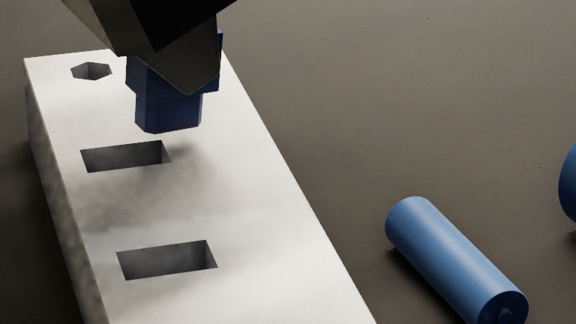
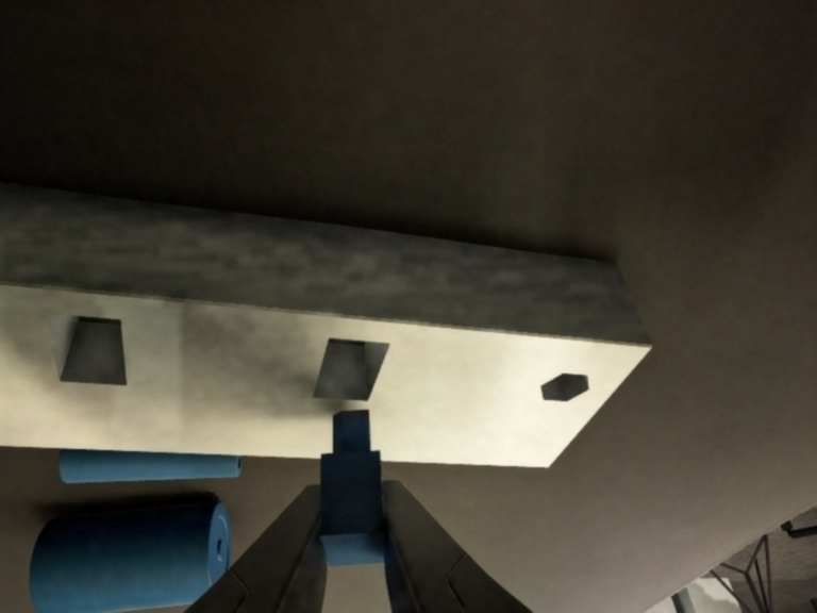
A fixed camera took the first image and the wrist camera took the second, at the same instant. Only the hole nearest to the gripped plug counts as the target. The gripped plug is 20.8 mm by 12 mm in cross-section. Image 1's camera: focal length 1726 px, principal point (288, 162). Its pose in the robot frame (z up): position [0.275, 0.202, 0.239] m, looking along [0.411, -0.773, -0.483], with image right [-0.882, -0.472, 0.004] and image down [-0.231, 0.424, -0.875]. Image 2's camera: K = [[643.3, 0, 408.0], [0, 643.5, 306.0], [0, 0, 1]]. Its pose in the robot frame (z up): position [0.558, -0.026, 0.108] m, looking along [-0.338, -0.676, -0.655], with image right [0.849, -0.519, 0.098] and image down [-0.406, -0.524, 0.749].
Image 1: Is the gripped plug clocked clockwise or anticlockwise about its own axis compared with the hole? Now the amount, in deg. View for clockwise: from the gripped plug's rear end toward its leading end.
15° anticlockwise

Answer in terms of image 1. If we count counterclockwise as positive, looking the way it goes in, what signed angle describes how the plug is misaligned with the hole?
15°

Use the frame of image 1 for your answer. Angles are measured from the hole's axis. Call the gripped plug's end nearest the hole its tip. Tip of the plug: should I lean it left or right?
Right.

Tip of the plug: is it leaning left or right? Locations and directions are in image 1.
Left.

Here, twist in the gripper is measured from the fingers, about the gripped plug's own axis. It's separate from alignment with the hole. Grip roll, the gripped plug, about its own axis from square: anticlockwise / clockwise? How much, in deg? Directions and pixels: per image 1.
1° anticlockwise

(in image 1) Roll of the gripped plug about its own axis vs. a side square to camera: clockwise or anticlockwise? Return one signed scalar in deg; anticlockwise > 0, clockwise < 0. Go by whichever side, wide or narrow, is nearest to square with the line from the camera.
28

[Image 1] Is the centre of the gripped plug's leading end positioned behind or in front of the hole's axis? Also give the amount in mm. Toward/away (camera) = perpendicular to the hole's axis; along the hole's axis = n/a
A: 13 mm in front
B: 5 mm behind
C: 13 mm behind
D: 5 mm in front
B

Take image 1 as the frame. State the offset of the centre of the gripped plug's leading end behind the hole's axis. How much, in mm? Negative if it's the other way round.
5
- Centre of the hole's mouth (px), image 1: (125, 156)
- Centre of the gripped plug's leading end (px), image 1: (169, 123)
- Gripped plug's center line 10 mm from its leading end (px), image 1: (171, 89)
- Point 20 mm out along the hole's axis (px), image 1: (121, 86)
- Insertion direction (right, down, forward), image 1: [0.00, 0.88, 0.48]
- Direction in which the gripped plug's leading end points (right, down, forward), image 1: [-0.09, 0.88, 0.47]
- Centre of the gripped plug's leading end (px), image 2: (352, 427)
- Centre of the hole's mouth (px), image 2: (349, 371)
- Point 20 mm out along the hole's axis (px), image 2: (353, 455)
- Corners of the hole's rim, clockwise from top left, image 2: (328, 337), (390, 343), (367, 401), (312, 397)
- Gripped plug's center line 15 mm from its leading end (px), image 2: (353, 492)
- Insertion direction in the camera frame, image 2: [-0.10, -0.75, 0.66]
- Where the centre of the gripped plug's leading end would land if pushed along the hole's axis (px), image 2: (351, 404)
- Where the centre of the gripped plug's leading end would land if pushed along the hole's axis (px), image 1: (170, 145)

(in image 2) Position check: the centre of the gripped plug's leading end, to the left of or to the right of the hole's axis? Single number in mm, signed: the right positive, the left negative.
0

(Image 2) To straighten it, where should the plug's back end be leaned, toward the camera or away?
It should be leaned toward the camera.

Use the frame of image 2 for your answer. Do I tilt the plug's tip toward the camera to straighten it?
No.
